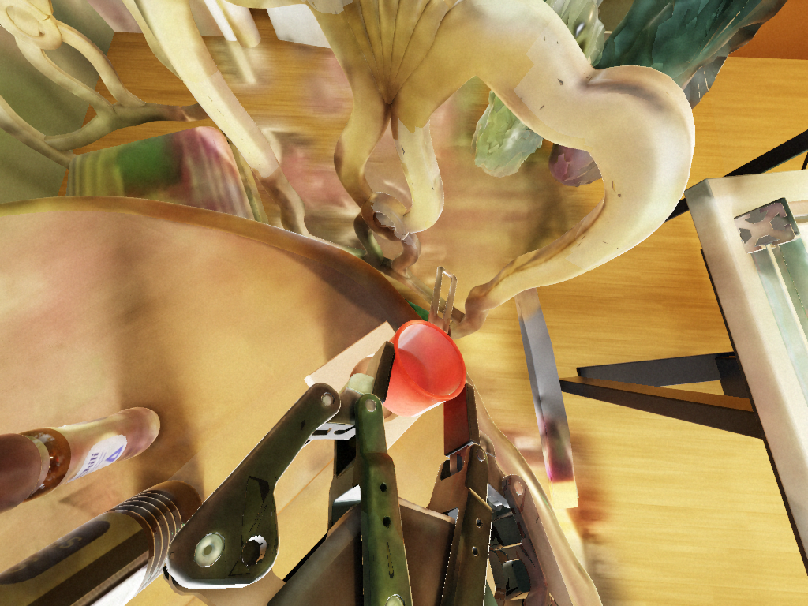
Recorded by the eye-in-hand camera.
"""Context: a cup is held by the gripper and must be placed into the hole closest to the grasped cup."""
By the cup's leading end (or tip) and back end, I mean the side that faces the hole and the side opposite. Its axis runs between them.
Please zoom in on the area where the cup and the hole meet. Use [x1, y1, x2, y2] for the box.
[310, 300, 460, 450]
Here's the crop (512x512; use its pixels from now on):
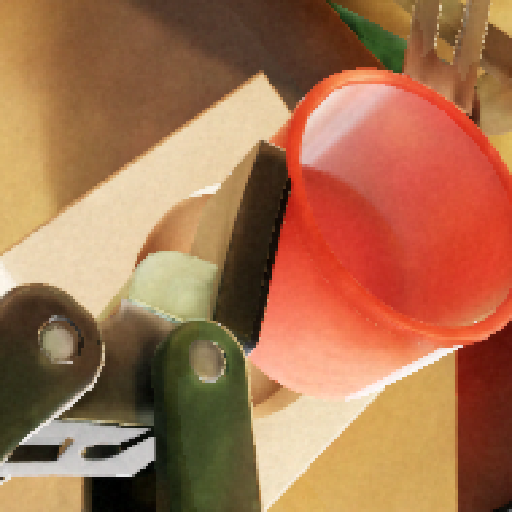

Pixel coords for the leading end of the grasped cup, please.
[315, 272]

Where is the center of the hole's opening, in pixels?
[242, 296]

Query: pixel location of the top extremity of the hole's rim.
[226, 183]

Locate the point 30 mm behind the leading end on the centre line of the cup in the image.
[400, 206]

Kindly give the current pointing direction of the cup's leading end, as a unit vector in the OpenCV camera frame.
[-0.51, 0.58, 0.64]

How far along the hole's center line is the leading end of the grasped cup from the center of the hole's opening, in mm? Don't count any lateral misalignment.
29.6 mm

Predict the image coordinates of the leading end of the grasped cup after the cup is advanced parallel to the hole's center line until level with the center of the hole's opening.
[263, 282]

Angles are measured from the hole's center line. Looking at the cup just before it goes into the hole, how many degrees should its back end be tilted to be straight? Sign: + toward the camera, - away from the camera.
+12°

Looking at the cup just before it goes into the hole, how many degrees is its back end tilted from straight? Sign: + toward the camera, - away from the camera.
-12°

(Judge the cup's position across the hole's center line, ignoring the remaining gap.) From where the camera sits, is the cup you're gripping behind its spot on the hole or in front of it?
Behind

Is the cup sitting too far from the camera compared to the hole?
Yes

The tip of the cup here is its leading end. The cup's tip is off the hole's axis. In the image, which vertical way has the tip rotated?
Down

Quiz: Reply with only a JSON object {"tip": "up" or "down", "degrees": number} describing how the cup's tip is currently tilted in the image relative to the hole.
{"tip": "down", "degrees": 17}
